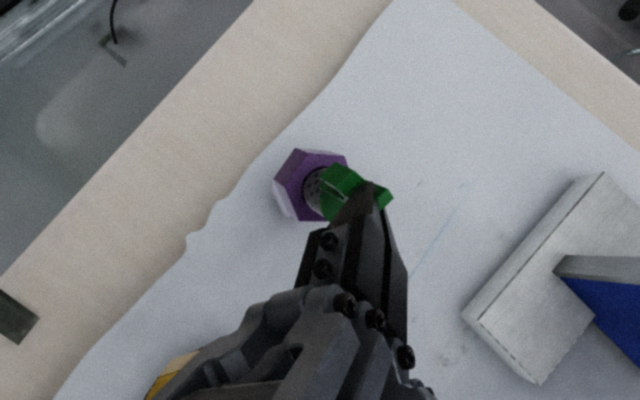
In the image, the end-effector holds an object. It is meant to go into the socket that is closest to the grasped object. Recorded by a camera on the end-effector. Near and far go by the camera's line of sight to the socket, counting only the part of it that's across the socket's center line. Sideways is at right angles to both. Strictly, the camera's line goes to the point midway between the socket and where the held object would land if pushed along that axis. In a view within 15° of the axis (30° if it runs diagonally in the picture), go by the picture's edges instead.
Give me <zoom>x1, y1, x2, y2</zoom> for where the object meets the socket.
<zoom>270, 80, 460, 270</zoom>
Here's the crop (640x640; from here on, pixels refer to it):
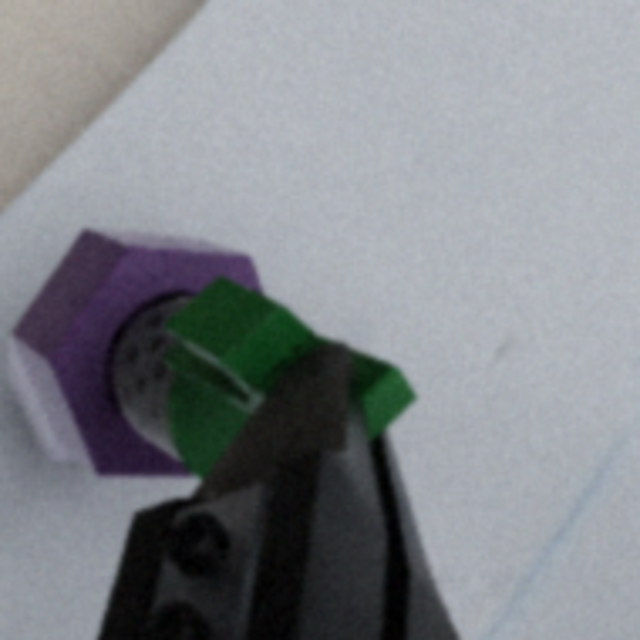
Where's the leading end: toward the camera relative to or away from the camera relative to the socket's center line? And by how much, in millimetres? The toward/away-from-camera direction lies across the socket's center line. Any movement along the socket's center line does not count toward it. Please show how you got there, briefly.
Leading end at (172, 364), socket at (176, 367)
Gap along the axis ≈ 2.1 mm
Pushed straight in, it lands at (166, 361)
Its miss has a component of 11.6 px toward the camera
Scale that way ≈ 5.49 px/mm
Offset = 11.6 / 5.49 = 2.1 mm
So: toward, 2.1 mm
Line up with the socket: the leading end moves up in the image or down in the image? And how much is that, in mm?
down, 0.1 mm
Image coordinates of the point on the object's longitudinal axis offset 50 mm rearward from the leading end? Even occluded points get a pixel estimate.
(338, 454)
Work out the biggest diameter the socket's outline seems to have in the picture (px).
156 px
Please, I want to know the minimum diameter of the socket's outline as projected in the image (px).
136 px
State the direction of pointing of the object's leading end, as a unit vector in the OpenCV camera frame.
[-0.41, -0.25, 0.88]
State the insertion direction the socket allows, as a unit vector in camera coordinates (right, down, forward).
[-0.41, -0.26, 0.87]
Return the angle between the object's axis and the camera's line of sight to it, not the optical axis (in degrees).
28°
